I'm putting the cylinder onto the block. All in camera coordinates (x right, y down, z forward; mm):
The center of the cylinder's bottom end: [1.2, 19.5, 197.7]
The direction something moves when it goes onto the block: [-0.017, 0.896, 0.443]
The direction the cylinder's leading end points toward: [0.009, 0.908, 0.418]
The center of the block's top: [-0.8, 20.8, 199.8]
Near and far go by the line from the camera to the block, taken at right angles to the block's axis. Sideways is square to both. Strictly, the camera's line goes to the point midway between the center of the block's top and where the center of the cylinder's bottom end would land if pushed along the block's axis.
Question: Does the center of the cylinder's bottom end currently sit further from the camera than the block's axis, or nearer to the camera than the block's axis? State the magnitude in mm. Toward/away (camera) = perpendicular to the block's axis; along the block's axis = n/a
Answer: 1.3 mm nearer

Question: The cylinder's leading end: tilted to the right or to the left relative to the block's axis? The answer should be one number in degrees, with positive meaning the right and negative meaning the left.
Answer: +2

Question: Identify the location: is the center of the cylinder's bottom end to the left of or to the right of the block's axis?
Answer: Right

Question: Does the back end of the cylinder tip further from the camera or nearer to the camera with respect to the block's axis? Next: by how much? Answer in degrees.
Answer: 2° further
